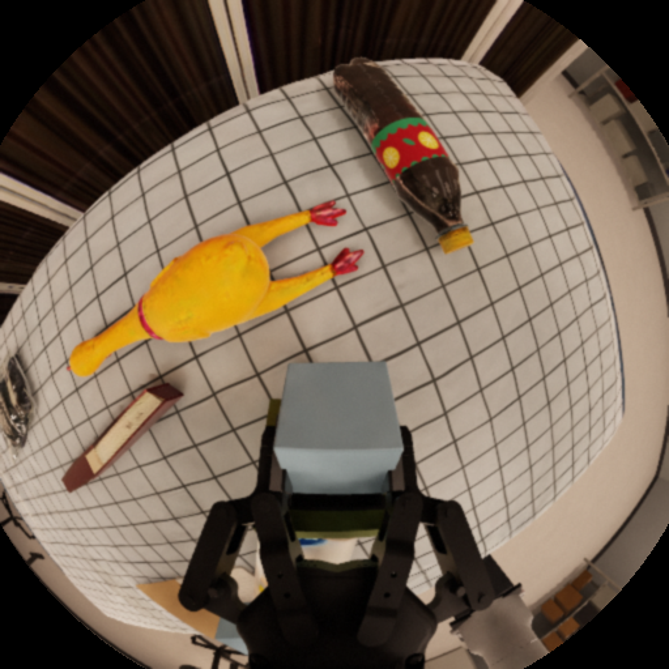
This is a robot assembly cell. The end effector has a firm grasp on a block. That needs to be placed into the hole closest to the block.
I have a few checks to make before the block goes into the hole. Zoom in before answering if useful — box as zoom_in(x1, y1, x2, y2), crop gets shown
zoom_in(250, 360, 430, 540)
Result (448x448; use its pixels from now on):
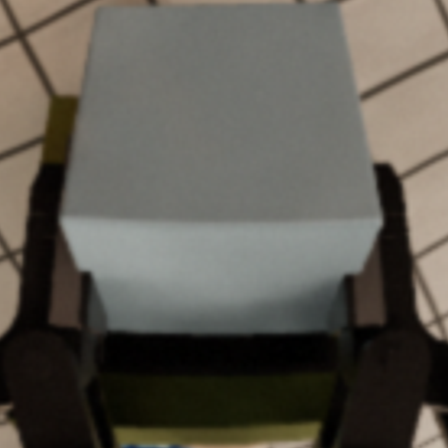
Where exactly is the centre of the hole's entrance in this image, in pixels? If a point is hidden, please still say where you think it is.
(211, 267)
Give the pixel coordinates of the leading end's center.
(217, 235)
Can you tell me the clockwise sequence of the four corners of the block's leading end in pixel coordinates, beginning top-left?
(117, 145), (313, 144), (335, 332), (100, 334)
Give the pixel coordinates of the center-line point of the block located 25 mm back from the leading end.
(217, 178)
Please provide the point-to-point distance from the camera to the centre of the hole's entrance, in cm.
16.4 cm
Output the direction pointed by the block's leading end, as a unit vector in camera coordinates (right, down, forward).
[0.00, 0.80, 0.60]
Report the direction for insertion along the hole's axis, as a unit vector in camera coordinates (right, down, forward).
[-0.08, 0.81, 0.59]
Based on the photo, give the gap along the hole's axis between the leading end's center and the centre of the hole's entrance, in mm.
10.6
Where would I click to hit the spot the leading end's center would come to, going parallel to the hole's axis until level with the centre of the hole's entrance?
(213, 255)
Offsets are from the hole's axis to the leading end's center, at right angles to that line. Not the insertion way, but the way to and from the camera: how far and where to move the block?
3.4 mm closer to the camera
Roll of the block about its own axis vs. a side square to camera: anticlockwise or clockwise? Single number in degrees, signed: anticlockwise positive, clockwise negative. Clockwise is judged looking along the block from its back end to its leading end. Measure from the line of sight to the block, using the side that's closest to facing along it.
1
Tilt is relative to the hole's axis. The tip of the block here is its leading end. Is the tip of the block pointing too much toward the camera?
No
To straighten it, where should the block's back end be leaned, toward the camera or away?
It should be leaned away from the camera.
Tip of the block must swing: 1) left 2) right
1
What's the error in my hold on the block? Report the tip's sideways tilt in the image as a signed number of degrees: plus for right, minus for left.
4°
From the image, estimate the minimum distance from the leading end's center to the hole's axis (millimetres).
3.4
